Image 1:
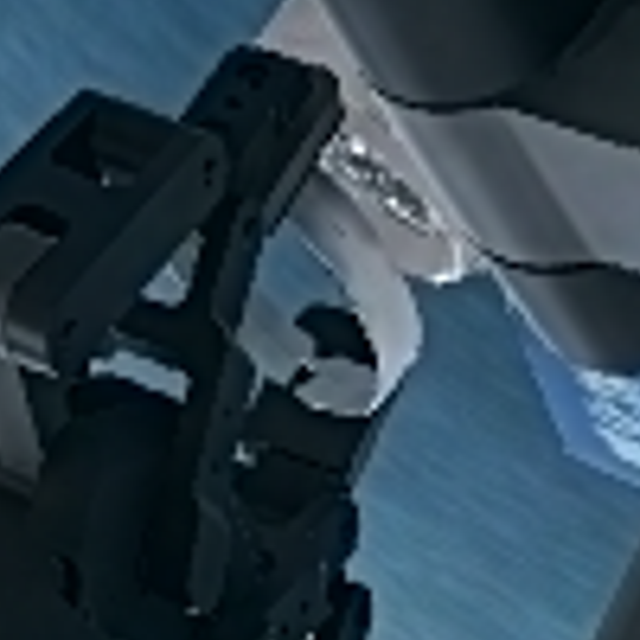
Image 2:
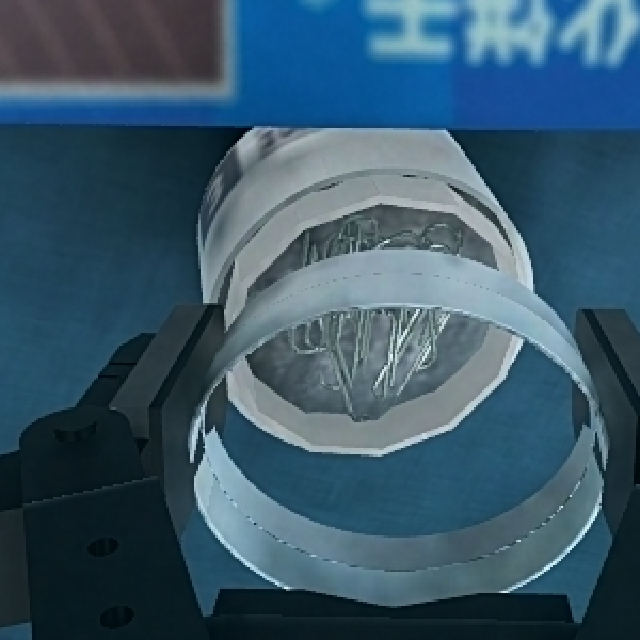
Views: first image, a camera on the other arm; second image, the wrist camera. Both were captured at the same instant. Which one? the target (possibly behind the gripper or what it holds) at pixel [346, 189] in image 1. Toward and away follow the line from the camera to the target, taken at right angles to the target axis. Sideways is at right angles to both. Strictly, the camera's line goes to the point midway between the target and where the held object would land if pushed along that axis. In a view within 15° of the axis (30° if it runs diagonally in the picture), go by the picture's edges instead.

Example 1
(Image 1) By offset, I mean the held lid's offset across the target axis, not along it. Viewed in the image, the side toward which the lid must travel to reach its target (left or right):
Right
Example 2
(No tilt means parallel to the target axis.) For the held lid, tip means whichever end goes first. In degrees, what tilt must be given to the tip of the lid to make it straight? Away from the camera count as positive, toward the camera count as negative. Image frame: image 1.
-9°
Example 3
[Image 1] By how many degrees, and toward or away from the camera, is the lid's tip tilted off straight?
9 degrees, away from the camera.
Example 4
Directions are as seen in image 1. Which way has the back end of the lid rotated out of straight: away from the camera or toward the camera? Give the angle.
Toward the camera, 9°
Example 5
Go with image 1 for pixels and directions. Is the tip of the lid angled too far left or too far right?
Too far right
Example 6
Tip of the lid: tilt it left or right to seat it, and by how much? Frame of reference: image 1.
Left by 11°
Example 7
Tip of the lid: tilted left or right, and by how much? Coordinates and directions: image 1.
Right by 11°
